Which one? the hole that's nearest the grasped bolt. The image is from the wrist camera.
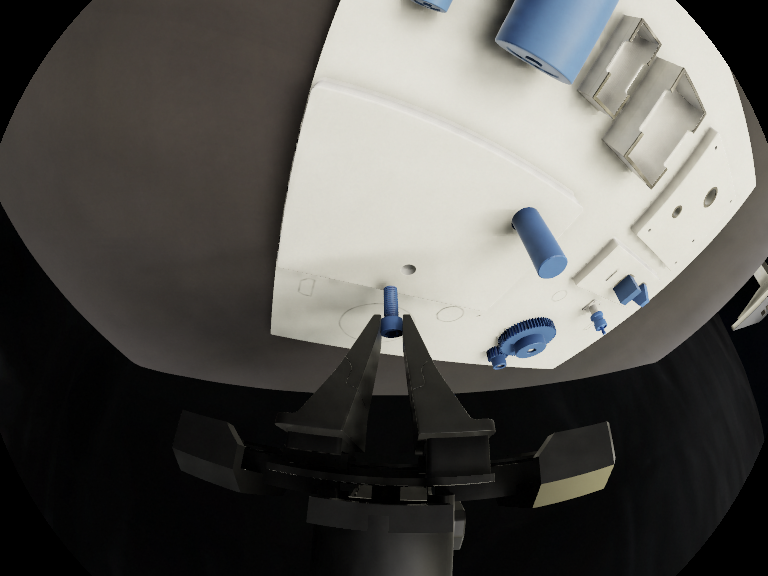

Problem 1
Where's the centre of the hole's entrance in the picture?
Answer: [408, 270]
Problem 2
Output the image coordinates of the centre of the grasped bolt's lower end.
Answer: [390, 289]
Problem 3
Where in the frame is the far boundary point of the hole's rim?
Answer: [408, 275]
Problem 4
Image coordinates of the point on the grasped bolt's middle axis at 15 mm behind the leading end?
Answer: [391, 312]
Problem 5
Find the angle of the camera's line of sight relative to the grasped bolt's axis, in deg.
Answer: 58
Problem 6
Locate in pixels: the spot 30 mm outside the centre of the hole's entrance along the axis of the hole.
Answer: [412, 312]
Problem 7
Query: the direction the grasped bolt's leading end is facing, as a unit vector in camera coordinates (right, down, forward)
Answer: [-0.02, -0.85, 0.53]
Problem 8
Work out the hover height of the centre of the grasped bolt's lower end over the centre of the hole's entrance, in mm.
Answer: 7.9
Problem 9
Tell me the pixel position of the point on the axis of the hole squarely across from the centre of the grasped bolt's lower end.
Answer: [409, 280]
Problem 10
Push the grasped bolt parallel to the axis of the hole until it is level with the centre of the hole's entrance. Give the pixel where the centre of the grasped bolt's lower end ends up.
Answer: [389, 279]
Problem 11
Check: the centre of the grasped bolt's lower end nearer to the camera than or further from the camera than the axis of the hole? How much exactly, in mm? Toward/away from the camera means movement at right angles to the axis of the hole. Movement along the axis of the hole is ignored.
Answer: 6.8 mm further
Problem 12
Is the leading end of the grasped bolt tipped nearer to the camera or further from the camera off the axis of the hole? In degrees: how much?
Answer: 7 degrees nearer
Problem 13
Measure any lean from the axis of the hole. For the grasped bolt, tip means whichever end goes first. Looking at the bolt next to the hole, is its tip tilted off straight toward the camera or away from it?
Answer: Its tip is tilted off toward the camera.
